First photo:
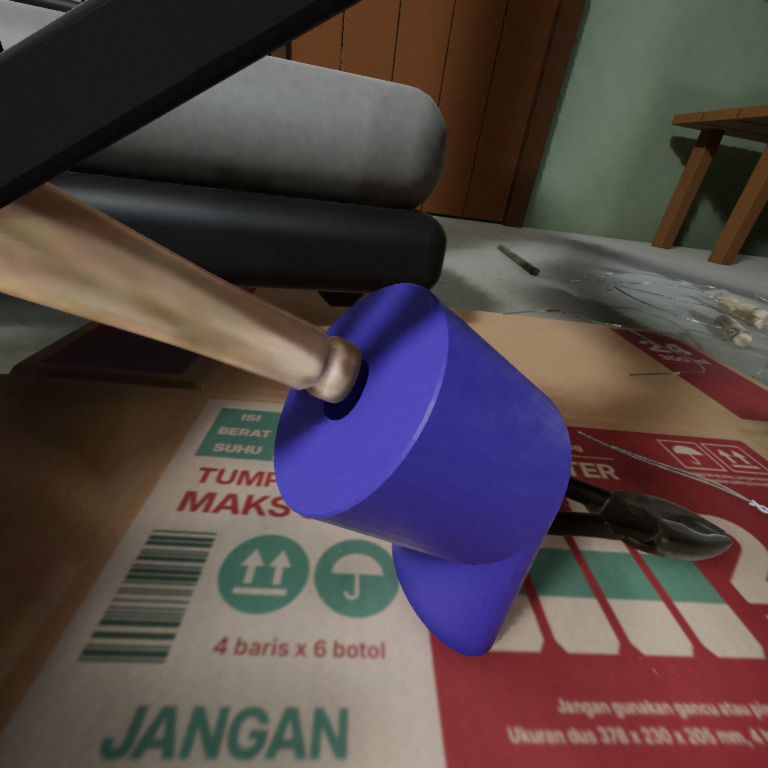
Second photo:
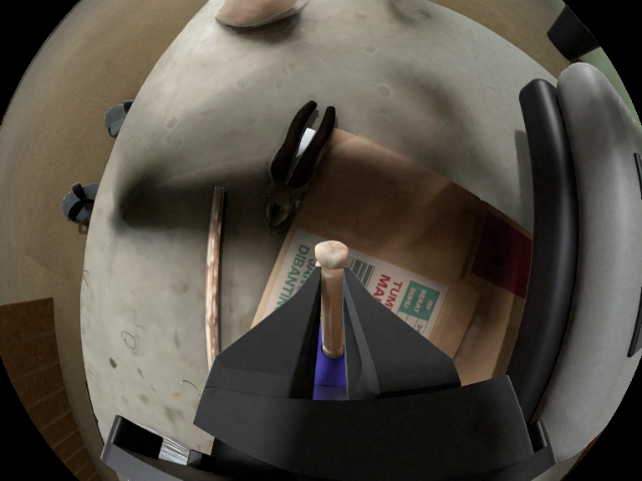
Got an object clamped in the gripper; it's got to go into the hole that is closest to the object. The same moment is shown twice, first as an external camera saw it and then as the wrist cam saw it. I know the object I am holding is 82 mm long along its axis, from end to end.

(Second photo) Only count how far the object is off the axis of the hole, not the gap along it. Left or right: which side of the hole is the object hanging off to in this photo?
right

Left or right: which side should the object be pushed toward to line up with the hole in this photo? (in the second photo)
left

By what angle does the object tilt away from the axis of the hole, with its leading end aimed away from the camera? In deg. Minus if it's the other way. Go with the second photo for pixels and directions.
-4

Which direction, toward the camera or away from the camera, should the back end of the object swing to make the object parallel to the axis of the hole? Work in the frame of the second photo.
Toward

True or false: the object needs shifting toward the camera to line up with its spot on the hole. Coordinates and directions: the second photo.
False
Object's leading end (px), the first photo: x=342, y=373
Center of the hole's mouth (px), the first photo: x=345, y=388
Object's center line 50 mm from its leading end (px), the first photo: x=90, y=265
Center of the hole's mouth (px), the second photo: x=331, y=349
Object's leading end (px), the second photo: x=332, y=350
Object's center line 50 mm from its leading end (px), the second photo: x=332, y=297
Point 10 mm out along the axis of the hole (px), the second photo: x=333, y=341
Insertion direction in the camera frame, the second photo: [-0.07, 0.85, 0.53]
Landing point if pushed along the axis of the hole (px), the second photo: x=332, y=352
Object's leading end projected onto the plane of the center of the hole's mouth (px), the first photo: x=352, y=379
